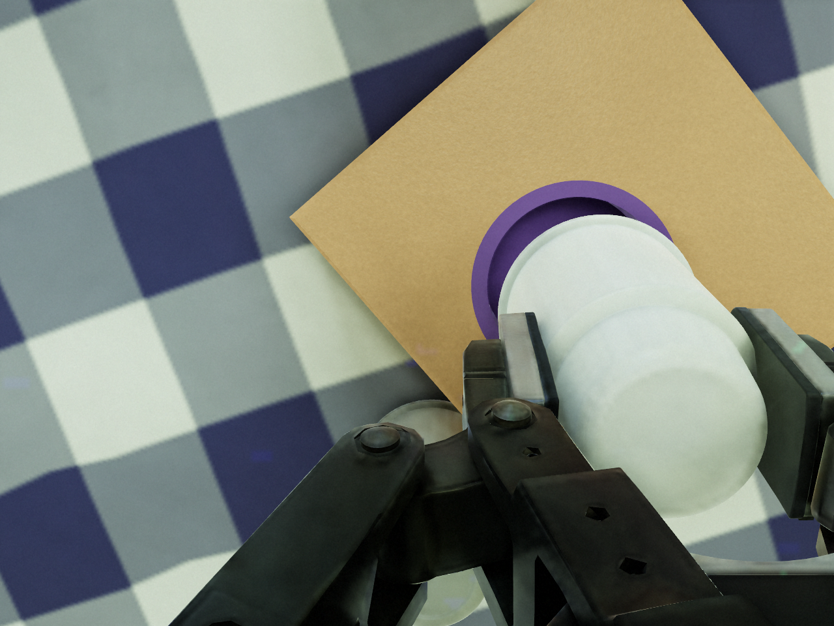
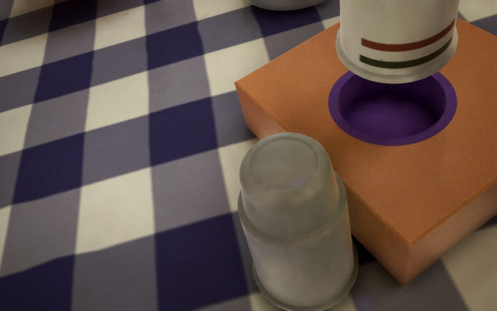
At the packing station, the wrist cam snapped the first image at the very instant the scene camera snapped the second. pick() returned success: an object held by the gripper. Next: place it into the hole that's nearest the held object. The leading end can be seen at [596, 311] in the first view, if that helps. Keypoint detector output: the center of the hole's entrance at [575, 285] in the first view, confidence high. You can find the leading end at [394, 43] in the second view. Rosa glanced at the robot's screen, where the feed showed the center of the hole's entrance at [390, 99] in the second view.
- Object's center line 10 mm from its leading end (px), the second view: [396, 22]
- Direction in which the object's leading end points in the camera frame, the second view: [0.20, 0.56, 0.80]
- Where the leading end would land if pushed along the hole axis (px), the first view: [576, 287]
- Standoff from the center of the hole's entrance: 31.0 mm
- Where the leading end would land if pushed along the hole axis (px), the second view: [390, 99]
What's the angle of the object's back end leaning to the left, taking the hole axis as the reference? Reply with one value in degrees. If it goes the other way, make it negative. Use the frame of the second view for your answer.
-0.7
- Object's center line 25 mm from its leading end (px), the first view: [617, 346]
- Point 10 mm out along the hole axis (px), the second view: [391, 82]
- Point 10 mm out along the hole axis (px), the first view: [581, 292]
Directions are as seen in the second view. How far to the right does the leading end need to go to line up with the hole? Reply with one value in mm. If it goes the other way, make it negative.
-0.2
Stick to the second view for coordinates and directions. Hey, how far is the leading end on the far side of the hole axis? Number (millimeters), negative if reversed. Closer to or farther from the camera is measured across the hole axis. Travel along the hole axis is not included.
-0.6
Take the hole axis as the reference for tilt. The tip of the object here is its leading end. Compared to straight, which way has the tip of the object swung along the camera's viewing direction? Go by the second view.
Away from the camera
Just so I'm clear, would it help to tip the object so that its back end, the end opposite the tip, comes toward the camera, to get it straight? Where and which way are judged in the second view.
No
